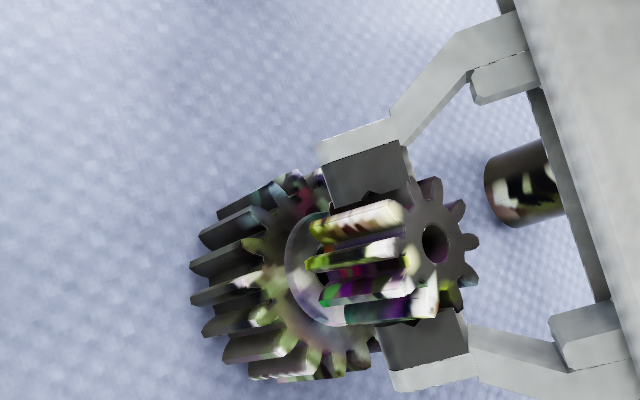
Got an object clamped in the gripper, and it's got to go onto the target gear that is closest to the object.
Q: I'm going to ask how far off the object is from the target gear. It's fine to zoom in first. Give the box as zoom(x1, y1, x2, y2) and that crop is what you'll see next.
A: zoom(240, 70, 500, 330)
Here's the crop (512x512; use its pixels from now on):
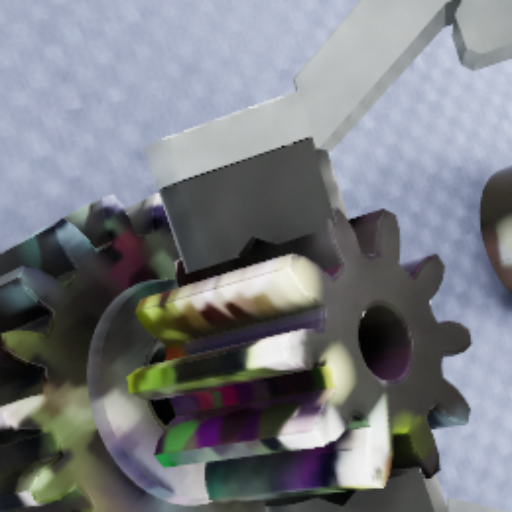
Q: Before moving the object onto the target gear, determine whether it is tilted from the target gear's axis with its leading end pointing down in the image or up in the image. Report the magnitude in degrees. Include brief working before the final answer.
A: Leading end at (224, 376)
20 mm back along its center line: (350, 350)
If it were straight, that would be at (346, 339)
The difference has a component of 11.8 px down in the image
At about 9.43 px/mm, that's 11.8 / 9.43 = 1.3 mm
Its rear end leans asin(1.3 / 20) = 4° that way, so its leading end points up in the image
Answer: 4° up
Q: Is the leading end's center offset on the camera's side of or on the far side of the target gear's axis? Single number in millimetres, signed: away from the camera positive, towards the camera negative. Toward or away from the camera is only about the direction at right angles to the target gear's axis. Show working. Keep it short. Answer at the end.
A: Leading end at (224, 376), target gear at (190, 386)
Gap along the axis ≈ 3.2 mm
Pushed straight on, it lands at (207, 381)
Its miss has a component of 16.9 px away from the camera
Scale that way ≈ 6.19 px/mm
Offset = 16.9 / 6.19 = 2.7 mm
Answer: 2.7
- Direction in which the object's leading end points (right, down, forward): [-0.63, 0.21, 0.75]
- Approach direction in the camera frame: [-0.61, 0.27, 0.74]
